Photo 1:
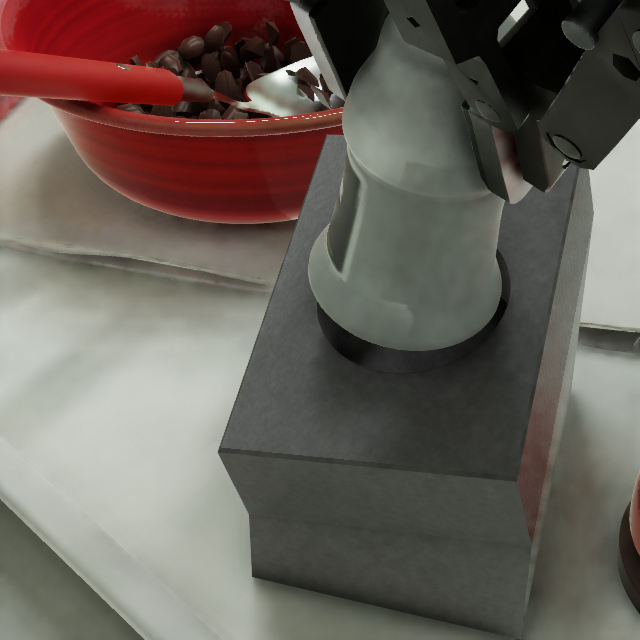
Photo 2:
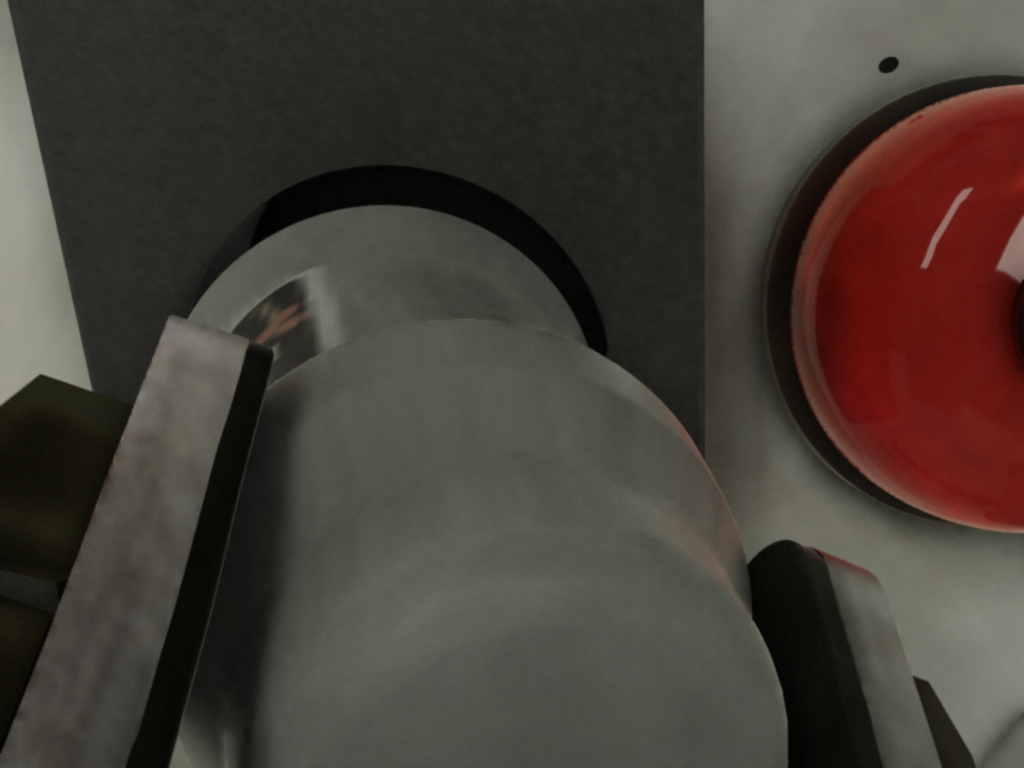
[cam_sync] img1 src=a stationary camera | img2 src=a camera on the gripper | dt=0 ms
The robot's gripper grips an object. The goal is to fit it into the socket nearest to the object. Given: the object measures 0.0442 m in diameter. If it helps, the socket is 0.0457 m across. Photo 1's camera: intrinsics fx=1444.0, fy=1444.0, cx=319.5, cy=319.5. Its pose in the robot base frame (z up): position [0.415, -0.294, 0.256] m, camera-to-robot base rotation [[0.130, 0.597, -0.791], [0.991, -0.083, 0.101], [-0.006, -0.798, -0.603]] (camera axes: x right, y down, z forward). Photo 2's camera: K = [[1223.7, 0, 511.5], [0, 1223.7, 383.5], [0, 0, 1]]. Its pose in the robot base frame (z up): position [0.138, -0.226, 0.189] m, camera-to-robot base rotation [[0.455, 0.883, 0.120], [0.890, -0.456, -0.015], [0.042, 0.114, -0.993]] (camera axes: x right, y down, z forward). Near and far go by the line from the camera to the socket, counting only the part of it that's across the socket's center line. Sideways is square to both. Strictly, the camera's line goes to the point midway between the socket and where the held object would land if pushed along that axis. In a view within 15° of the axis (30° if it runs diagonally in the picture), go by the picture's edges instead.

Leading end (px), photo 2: (384, 420)
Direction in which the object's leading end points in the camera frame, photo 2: [-0.20, -0.24, 0.95]
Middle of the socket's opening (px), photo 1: (412, 293)
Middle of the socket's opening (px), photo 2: (397, 375)
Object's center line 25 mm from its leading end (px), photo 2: (415, 501)
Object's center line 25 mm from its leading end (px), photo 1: (420, 199)
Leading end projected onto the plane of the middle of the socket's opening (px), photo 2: (396, 391)
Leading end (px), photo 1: (404, 279)

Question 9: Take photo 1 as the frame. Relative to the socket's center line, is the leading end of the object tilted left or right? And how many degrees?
19.0 deg left

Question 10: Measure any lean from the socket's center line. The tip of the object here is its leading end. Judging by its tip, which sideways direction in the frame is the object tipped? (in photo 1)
Left
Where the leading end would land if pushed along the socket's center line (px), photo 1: (409, 299)
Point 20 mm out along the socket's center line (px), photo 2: (360, 459)

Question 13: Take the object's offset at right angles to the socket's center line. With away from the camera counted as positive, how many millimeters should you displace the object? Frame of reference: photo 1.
2 mm

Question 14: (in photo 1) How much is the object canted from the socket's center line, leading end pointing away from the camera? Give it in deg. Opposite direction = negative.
-0.2

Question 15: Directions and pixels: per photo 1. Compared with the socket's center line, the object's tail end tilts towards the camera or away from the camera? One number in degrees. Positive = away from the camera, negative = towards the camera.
+0.2
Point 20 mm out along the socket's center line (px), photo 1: (396, 236)

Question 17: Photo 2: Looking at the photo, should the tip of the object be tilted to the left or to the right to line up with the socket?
To the right.

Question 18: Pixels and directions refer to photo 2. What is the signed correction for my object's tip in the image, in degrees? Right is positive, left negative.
11.6°
